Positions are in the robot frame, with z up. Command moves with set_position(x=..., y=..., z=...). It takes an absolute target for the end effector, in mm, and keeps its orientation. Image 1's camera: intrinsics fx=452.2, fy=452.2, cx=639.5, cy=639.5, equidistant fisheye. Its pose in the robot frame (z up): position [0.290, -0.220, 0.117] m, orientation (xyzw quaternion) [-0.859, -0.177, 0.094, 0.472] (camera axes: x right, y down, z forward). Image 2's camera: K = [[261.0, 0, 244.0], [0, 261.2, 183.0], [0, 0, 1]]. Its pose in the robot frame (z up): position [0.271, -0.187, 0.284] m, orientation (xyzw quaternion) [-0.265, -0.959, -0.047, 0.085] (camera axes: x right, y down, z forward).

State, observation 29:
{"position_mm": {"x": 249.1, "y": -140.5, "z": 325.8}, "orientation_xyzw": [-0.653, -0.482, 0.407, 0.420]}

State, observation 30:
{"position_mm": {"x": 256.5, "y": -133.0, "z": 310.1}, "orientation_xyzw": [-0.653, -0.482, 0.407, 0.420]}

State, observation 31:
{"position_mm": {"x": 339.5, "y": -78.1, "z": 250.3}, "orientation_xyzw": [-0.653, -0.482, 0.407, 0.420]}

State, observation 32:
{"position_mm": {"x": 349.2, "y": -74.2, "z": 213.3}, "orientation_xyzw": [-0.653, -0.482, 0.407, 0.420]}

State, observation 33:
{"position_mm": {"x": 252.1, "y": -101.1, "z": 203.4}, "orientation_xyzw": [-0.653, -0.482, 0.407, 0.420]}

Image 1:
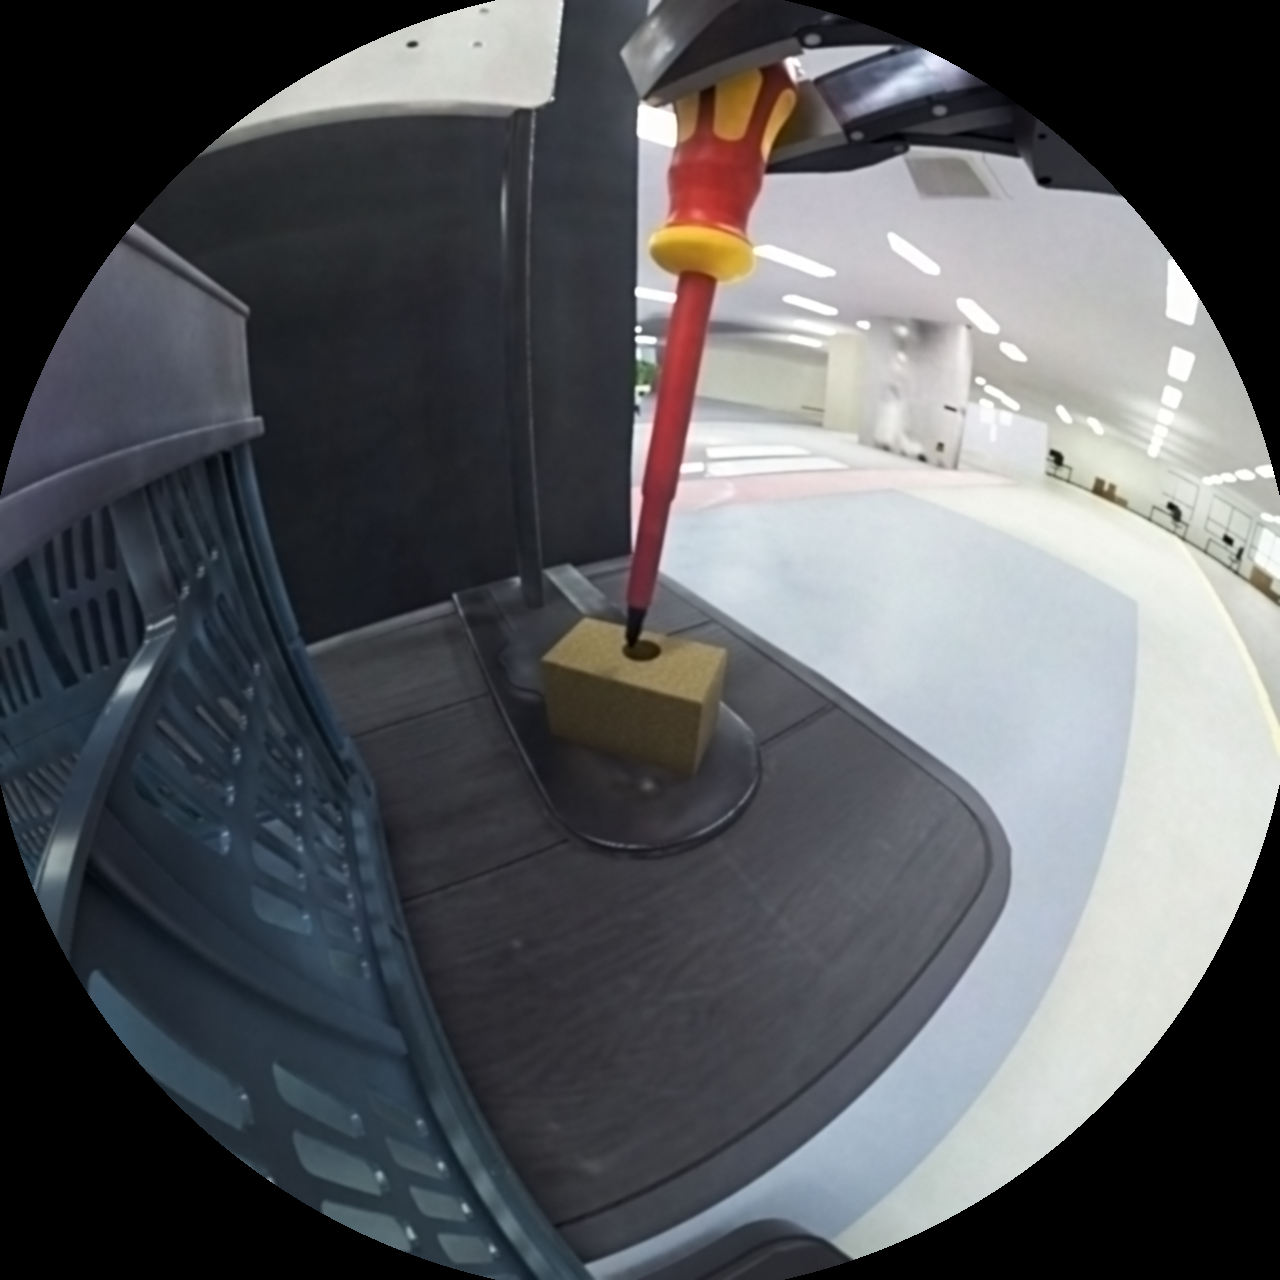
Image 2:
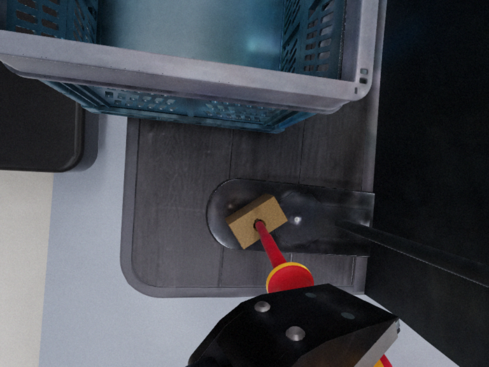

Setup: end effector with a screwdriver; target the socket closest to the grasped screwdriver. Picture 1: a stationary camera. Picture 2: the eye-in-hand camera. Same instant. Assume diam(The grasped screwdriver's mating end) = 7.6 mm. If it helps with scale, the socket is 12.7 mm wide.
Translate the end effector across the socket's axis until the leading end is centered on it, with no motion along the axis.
set_position(x=251.9, y=-92.3, z=203.4)

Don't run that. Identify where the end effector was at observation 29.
{"x": 249.1, "y": -140.5, "z": 325.8}

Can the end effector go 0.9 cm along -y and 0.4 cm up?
set_position(x=252.1, y=-110.1, z=207.4)
